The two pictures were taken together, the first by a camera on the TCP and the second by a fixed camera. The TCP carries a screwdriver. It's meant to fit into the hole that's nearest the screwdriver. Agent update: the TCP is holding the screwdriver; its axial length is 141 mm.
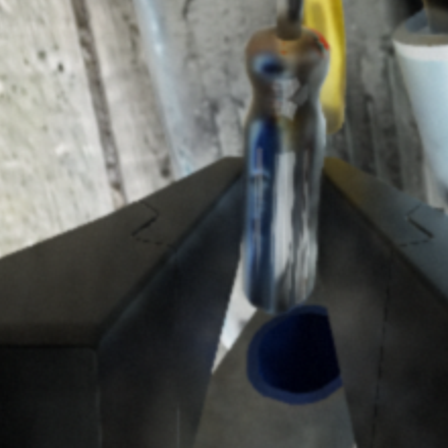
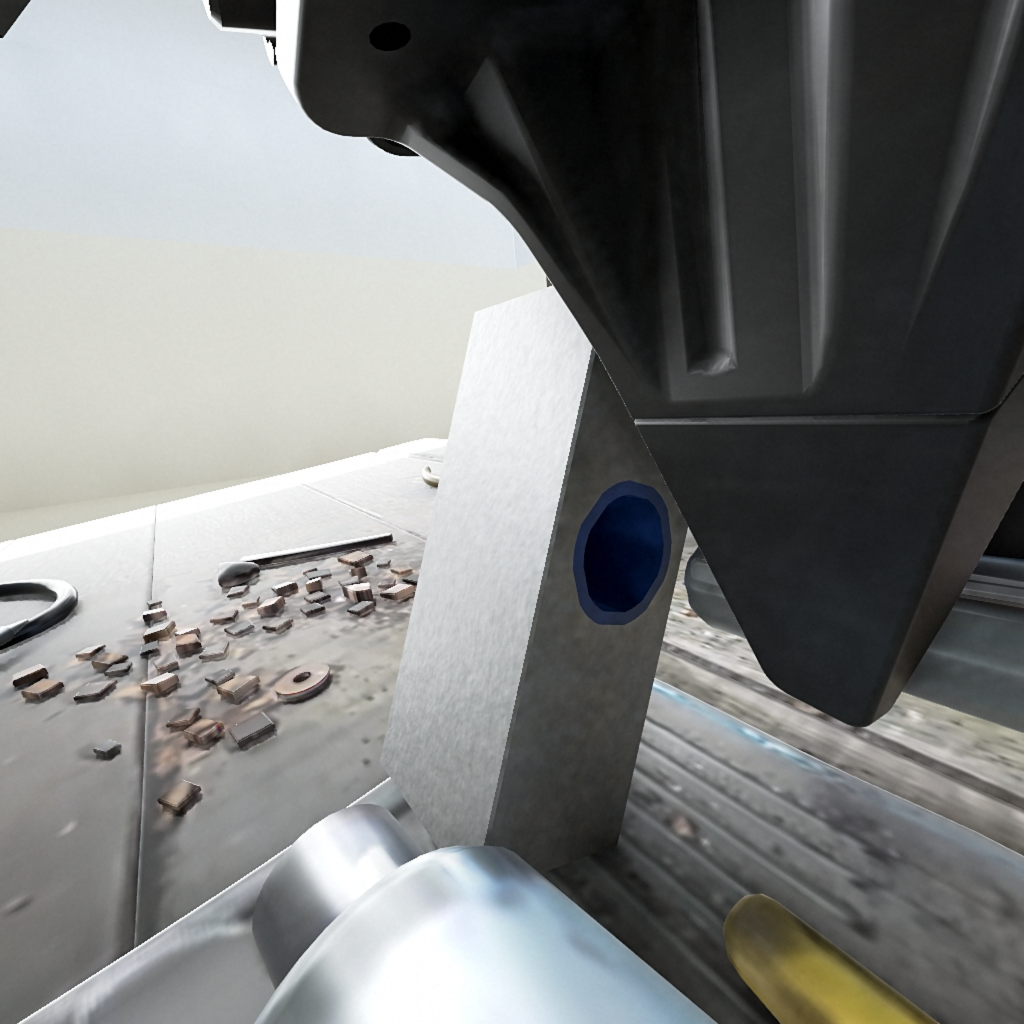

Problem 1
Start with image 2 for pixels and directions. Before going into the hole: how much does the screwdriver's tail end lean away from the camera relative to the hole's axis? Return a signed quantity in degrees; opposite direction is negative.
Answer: -12
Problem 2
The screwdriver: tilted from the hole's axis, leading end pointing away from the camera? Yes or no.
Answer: Yes
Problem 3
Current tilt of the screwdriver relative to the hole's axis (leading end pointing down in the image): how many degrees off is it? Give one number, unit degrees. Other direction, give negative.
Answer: +1
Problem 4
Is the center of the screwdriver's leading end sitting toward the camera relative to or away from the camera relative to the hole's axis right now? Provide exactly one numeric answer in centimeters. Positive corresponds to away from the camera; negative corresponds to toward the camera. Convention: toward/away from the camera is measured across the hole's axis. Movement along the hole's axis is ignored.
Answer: +0.45
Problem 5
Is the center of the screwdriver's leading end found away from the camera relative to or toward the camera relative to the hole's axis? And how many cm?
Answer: Away, 0.45 cm
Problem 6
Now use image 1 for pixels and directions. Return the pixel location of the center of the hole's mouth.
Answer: [304, 350]
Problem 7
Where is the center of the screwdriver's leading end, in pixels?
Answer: [276, 294]
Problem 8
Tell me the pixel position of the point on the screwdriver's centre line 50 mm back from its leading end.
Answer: [288, 70]
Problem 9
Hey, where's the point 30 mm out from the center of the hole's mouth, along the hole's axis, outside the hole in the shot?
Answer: [285, 220]
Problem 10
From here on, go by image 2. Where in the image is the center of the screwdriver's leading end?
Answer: [708, 573]
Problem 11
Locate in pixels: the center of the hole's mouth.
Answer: [626, 554]
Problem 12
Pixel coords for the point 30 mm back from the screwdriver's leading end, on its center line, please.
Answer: [945, 632]
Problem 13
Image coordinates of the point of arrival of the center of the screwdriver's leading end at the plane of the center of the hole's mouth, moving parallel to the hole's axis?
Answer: [643, 555]
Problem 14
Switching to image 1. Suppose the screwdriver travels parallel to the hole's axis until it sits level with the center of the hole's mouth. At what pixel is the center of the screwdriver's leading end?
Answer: [284, 345]
